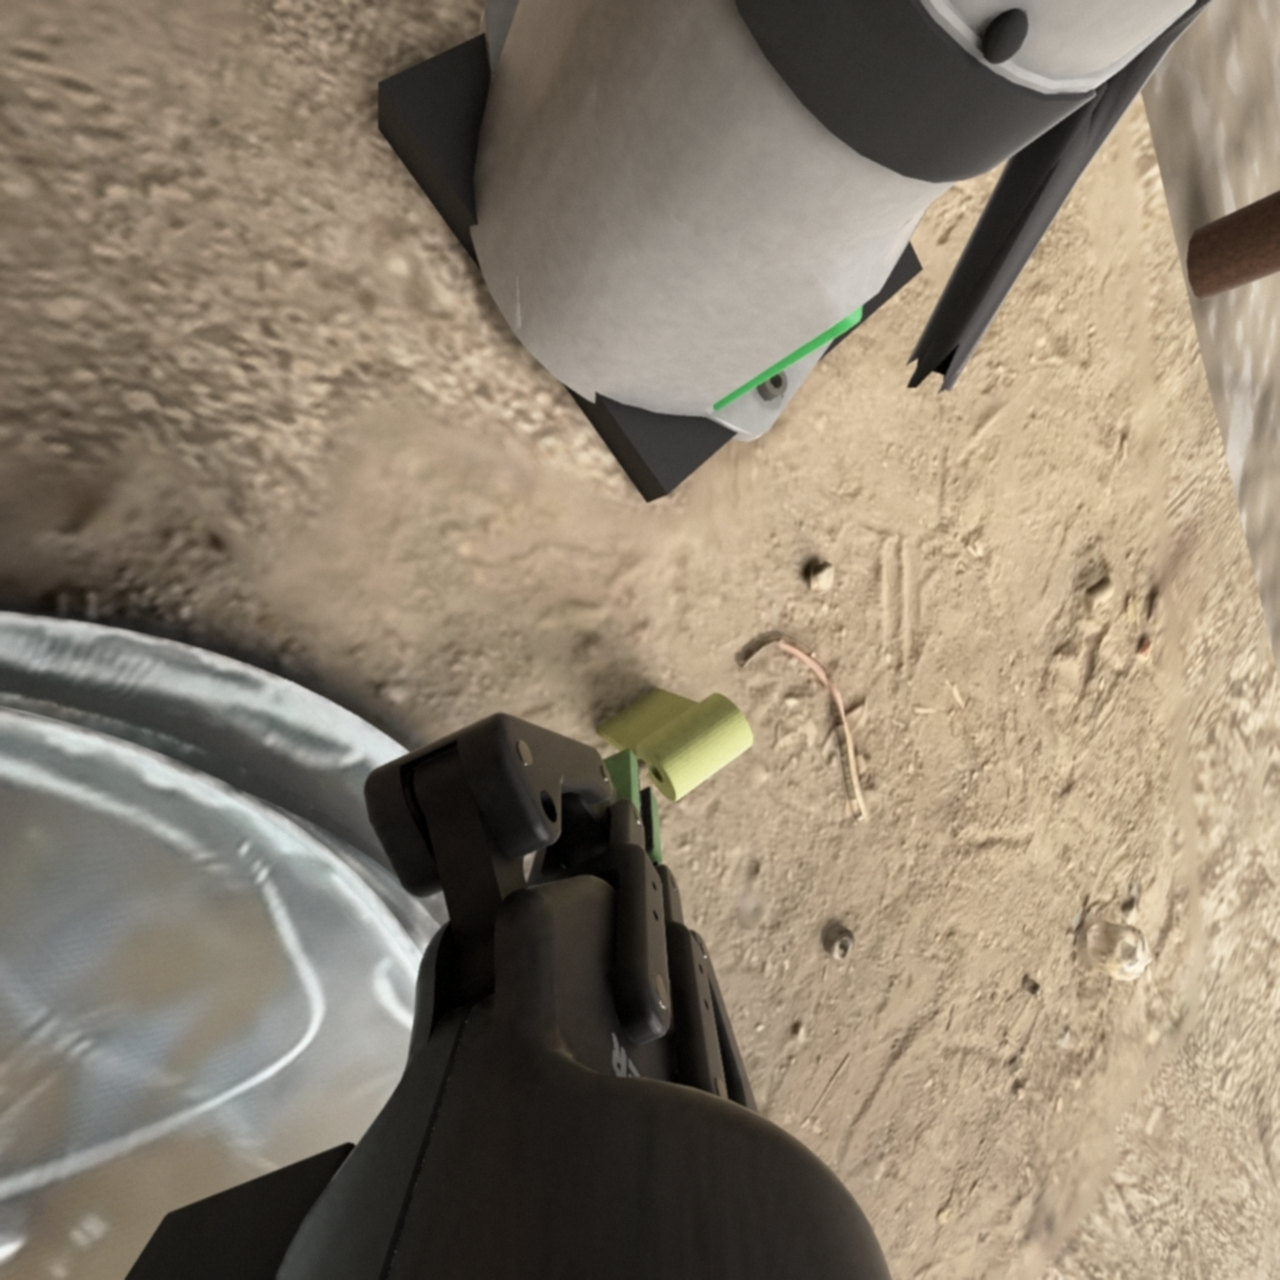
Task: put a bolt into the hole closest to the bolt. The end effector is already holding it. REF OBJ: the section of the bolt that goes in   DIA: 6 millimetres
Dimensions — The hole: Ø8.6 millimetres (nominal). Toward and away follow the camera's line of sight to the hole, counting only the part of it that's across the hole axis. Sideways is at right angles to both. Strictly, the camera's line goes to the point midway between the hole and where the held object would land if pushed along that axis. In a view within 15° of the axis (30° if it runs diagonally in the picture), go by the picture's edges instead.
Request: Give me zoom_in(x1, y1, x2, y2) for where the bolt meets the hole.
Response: zoom_in(590, 700, 690, 800)
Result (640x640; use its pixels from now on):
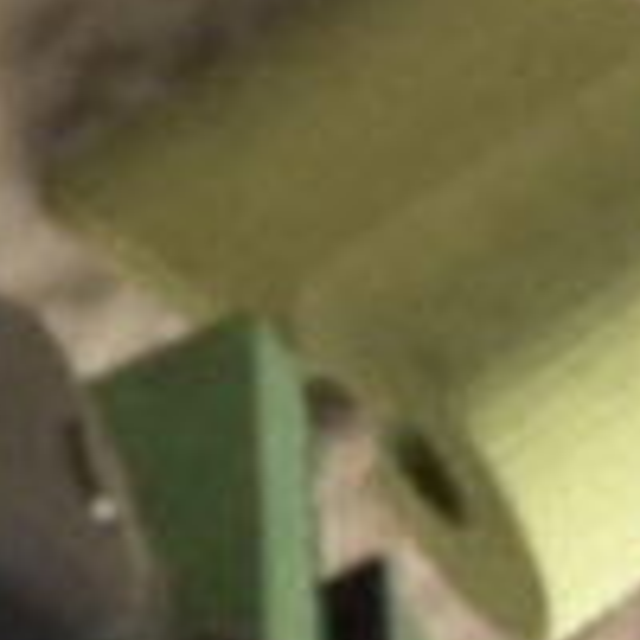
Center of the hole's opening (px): [420, 465]
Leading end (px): [349, 416]
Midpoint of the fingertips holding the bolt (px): [160, 568]
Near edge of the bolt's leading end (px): [363, 406]
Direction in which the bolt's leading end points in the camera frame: [0.78, -0.47, 0.41]
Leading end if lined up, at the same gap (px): [385, 489]
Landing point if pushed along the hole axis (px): [384, 392]

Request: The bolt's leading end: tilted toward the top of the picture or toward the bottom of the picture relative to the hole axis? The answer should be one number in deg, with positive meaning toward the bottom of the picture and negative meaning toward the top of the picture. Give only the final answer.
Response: -1

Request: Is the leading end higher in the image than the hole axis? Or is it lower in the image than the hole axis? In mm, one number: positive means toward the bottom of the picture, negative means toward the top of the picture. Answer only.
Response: -4.5

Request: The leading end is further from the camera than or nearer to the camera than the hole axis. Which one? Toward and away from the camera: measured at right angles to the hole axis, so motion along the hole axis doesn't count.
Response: Nearer

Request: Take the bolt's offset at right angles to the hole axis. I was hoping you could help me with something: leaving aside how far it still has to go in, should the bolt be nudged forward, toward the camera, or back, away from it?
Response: back
